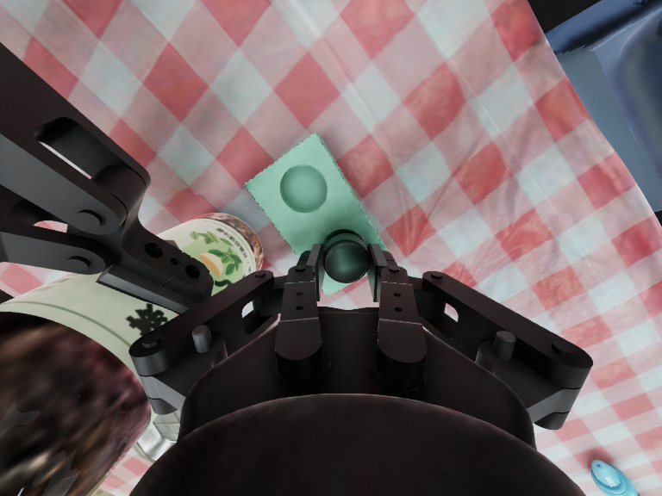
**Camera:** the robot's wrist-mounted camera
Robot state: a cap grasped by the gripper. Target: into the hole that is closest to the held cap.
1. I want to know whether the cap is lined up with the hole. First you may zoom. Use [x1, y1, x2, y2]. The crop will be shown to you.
[290, 190, 390, 290]
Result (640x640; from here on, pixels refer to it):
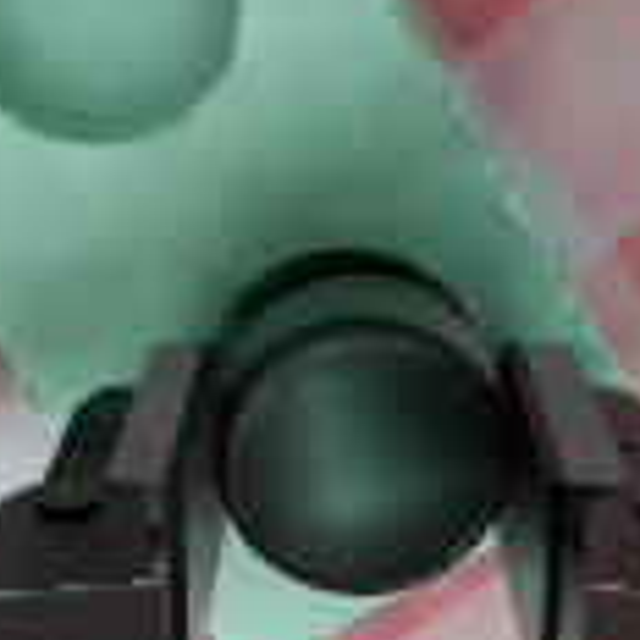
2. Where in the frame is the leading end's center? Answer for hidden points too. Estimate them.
(360, 408)
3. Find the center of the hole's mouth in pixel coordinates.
(345, 381)
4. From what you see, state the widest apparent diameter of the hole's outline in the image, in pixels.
280 px
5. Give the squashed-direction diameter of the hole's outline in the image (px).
256 px
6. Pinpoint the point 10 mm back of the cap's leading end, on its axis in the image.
(361, 440)
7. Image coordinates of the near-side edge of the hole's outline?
(344, 248)
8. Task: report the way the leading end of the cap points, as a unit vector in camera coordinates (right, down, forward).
[0.05, -0.30, 0.95]
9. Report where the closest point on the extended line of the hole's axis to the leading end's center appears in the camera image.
(345, 392)
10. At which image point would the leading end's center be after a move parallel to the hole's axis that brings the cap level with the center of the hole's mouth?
(360, 397)
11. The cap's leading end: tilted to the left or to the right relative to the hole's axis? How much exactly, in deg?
0°
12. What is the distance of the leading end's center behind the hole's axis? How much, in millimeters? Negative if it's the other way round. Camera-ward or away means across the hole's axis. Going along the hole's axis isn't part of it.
1.9
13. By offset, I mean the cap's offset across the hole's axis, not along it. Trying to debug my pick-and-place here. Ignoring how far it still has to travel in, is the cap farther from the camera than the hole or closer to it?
Farther
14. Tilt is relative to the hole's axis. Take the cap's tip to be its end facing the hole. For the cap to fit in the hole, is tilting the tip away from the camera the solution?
No
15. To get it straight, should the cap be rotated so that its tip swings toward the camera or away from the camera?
Toward the camera
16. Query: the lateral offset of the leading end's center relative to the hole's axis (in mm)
2.5 mm
